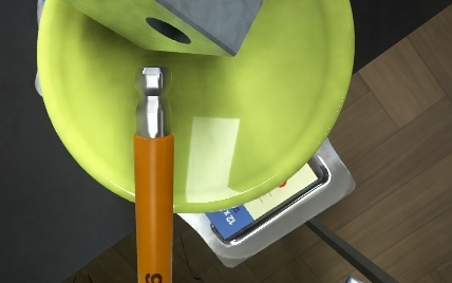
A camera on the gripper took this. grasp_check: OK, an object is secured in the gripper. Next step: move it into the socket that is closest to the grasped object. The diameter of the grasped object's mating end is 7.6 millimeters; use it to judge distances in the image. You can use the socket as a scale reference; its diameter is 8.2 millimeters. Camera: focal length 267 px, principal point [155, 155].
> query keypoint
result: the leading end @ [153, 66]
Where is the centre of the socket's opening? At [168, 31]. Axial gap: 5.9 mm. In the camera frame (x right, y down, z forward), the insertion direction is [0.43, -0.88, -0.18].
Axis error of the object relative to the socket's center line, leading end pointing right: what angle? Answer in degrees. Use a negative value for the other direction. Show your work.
Leading end at [153, 66]
30 mm back along its center line: [154, 220]
If it were straight, that would be at [85, 216]
The difference has a component of 65.9 px right
At about 5.04 px/mm, that's 65.9 / 5.04 = 13.1 mm
Its tail end leans asin(13.1 / 30) = 26° that way, so its leading end points left
Answer: -26
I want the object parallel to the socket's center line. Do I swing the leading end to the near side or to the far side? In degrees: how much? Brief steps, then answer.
If it were straight, the object would be seen about 84° from end-on
It's seen about 91° from end-on
Its tail end leans 91 - 84 = 7° to the far side, so its leading end points to the near side
Answer: far side, 7°
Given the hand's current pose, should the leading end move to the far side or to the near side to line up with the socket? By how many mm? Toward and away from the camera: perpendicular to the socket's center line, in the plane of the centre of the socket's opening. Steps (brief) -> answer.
Leading end at [153, 66], socket at [168, 31]
Gap along the axis ≈ 5.9 mm
Pushed straight in, it lands at [168, 32]
Its miss has a component of 0.8 px to the far side
Scale that way ≈ 1.49 px/mm
Offset = 0.8 / 1.49 = 0.5 mm
Answer: near side, 0.5 mm
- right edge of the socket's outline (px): [190, 43]
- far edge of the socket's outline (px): [166, 36]
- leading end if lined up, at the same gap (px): [152, 65]
